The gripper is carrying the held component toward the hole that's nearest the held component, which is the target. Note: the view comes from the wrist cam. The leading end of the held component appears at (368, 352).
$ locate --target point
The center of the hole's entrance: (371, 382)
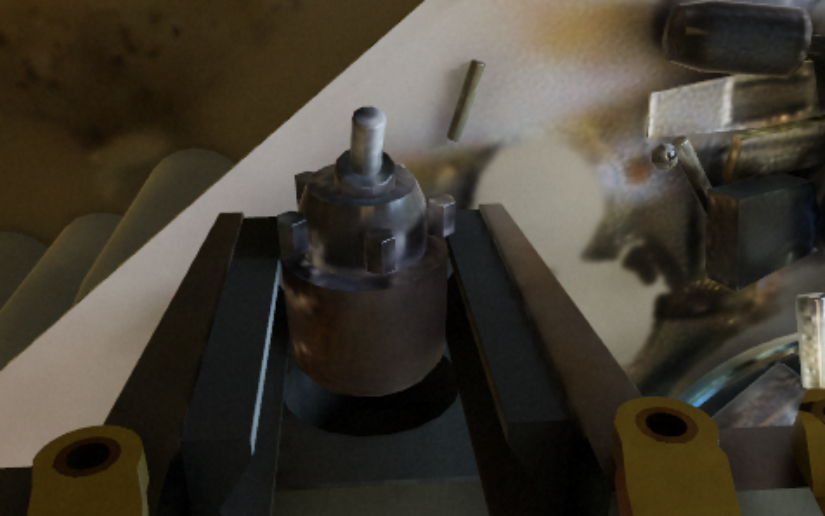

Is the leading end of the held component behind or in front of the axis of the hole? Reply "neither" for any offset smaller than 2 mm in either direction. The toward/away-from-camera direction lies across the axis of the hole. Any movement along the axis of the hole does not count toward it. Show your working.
Leading end at (368, 352), hole at (371, 382)
Gap along the axis ≈ 6.8 mm
Pushed straight in, it lands at (370, 382)
Its miss has a component of 0.1 px away from the viewer
Scale that way ≈ 2.85 px/mm
Offset = 0.1 / 2.85 = 0.0 mm
=> neither
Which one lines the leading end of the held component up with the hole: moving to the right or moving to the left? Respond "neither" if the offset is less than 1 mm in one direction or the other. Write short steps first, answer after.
Leading end at (368, 352), hole at (371, 382)
Gap along the axis ≈ 6.8 mm
Pushed straight in, it lands at (370, 382)
Its miss has a component of 1.3 px to the left
Scale that way ≈ 5.19 px/mm
Offset = 1.3 / 5.19 = 0.3 mm
=> neither
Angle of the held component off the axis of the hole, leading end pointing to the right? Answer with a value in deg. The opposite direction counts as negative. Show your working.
Leading end at (368, 352)
30 mm back along its center line: (362, 210)
If it were straight, that would be at (361, 202)
The difference has a component of 1.0 px to the right
At about 5.89 px/mm, that's 1.0 / 5.89 = 0.2 mm
Its tail end leans asin(0.2 / 30) = 0° that way
=> 0
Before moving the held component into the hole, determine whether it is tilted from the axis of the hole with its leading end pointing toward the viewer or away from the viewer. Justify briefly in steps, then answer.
If it were straight, the held component would be seen about 59° from end-on
It's seen about 53° from end-on
Its tail end leans 59 - 53 = 6° toward the viewer, so its leading end points away from the viewer
=> Away
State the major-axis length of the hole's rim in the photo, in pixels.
179 px
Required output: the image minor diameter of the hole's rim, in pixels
98 px
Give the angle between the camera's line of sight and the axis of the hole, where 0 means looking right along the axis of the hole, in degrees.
57°
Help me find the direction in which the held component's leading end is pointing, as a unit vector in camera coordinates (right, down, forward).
[0.01, 0.83, 0.55]
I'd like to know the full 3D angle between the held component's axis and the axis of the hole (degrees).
6°
